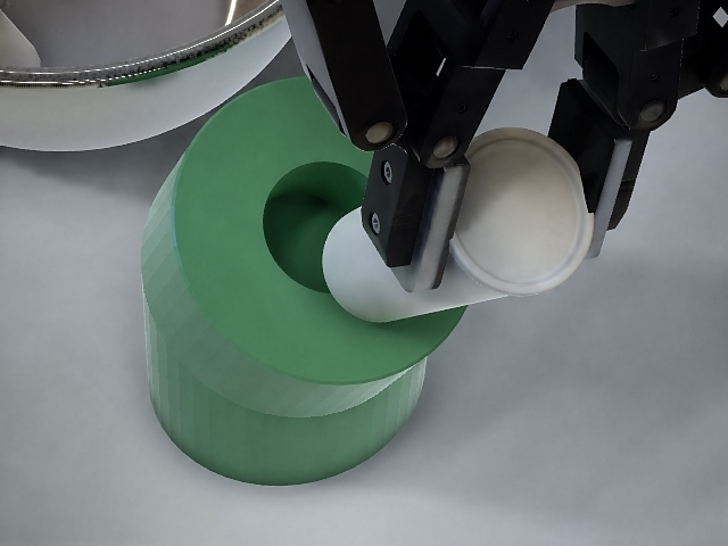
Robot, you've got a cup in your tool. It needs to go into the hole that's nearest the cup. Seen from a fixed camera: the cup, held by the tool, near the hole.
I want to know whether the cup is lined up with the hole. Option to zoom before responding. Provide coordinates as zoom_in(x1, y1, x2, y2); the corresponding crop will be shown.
zoom_in(180, 120, 540, 480)
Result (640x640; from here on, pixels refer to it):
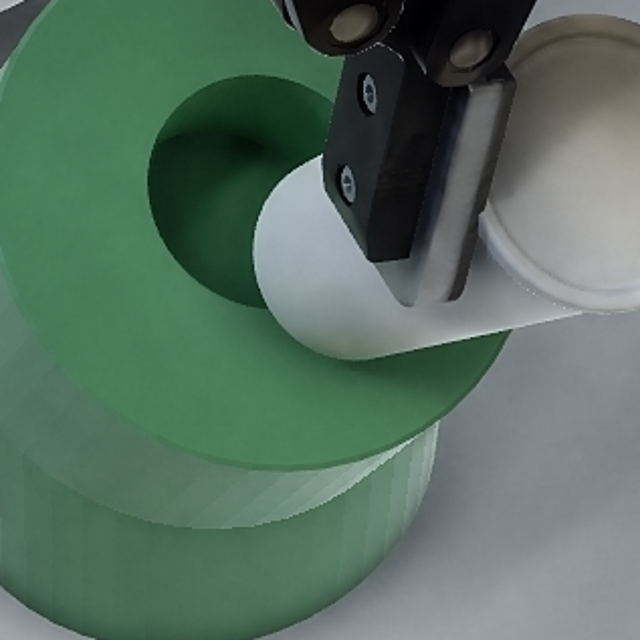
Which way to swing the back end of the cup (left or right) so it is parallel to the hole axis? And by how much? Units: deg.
6° left
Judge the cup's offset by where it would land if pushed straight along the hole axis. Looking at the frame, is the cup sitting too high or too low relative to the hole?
Too low
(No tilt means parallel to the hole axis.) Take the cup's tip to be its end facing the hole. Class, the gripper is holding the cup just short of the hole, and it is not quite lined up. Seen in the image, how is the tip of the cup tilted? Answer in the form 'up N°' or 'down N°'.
up 7°
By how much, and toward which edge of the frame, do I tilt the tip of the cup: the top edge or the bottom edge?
7° toward the bottom edge
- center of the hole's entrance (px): (266, 191)
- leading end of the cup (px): (347, 258)
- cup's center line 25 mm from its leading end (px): (422, 229)
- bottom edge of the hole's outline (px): (265, 309)
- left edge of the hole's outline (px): (147, 180)
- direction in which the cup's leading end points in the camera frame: [-0.39, 0.15, 0.91]
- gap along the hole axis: 3.4 mm
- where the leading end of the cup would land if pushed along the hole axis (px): (340, 265)
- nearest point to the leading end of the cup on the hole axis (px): (273, 184)
